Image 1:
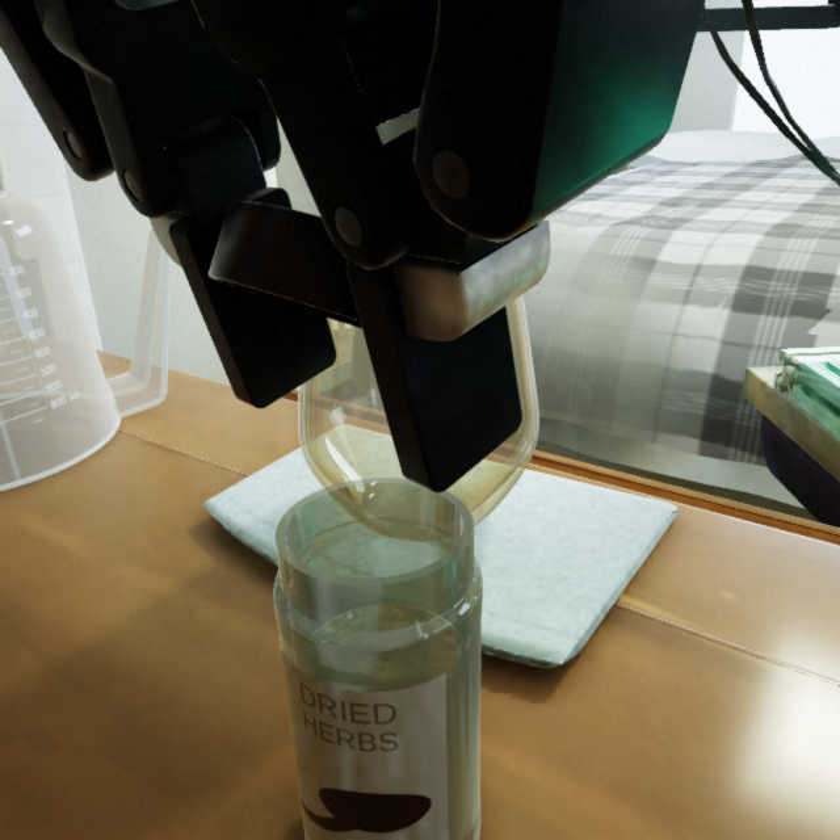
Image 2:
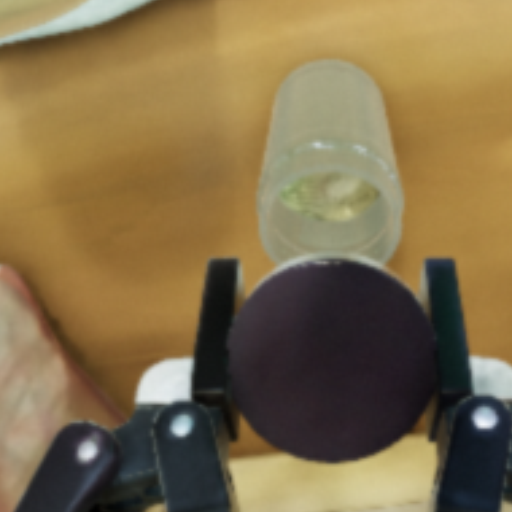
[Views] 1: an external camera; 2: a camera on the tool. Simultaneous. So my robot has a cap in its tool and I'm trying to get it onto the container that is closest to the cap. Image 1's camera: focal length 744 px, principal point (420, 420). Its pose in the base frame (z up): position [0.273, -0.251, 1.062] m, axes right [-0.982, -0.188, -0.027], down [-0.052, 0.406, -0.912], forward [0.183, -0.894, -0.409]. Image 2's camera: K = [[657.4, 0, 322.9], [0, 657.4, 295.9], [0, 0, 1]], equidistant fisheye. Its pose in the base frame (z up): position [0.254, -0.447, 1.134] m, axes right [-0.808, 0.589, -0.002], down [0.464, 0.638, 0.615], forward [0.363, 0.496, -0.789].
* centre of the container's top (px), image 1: (375, 525)
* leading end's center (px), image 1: (339, 318)
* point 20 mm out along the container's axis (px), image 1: (369, 432)
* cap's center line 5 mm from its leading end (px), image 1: (348, 289)
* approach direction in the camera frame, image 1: [0.03, 0.91, 0.41]
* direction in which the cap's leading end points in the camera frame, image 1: [-0.30, 0.95, 0.07]
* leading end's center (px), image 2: (332, 350)
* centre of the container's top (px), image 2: (330, 228)
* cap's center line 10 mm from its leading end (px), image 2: (332, 363)
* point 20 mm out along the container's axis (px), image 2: (330, 272)
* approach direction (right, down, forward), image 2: [0.00, -0.61, 0.79]
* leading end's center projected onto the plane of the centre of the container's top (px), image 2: (330, 244)
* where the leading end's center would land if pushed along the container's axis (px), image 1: (355, 535)
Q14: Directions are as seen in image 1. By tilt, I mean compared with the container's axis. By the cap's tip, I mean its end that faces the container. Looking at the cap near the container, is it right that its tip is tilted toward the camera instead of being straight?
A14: Yes
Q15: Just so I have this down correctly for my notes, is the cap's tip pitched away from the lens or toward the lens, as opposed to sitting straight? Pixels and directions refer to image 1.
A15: Toward
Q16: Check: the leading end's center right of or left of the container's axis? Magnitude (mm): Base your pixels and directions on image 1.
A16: 3.8 mm left
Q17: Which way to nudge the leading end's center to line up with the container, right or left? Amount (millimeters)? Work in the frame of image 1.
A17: 3.8 mm right
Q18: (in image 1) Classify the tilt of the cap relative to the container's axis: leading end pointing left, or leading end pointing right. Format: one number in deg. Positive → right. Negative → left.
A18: -21
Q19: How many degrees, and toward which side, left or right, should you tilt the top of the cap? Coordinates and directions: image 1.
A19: 21 degrees, left
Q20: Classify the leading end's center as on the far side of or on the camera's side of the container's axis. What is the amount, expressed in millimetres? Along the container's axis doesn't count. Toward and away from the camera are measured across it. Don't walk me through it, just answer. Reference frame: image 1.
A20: 3.1 mm to the camera's side
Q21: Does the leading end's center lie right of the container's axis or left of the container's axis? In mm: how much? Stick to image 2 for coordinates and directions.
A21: 0.1 mm right
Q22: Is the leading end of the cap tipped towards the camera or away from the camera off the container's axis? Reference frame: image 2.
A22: away
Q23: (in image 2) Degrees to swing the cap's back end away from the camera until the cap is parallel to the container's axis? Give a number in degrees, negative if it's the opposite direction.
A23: 27
